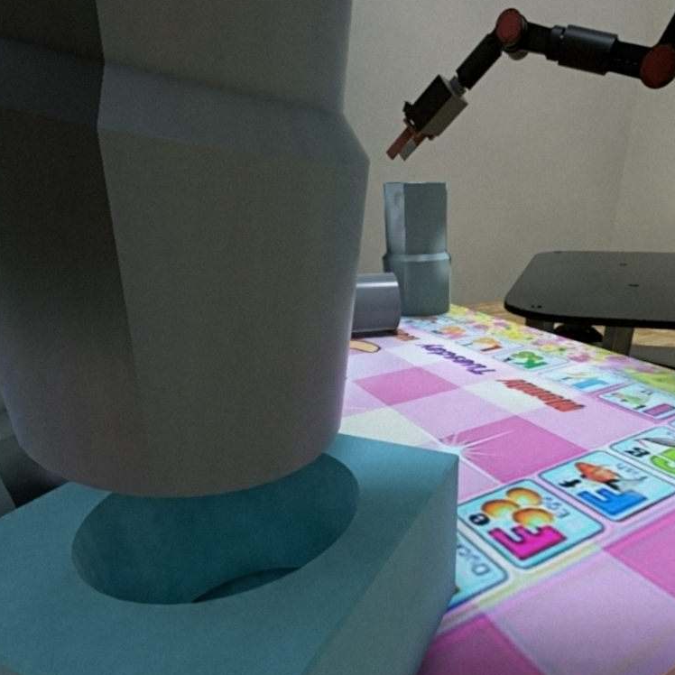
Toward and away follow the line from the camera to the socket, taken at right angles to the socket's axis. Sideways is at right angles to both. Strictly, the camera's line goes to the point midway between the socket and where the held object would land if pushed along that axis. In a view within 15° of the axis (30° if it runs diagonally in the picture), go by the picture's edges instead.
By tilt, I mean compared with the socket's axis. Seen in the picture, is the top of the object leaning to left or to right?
right
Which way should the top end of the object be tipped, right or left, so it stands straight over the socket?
It should be tipped left.
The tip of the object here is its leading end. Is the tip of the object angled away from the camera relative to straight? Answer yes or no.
yes
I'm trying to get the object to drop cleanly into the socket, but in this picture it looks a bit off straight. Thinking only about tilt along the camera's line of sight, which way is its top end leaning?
Toward the camera
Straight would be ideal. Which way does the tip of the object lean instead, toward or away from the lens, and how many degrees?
Away from the lens, 10°
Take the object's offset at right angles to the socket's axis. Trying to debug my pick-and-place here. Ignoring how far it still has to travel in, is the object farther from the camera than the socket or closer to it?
Closer
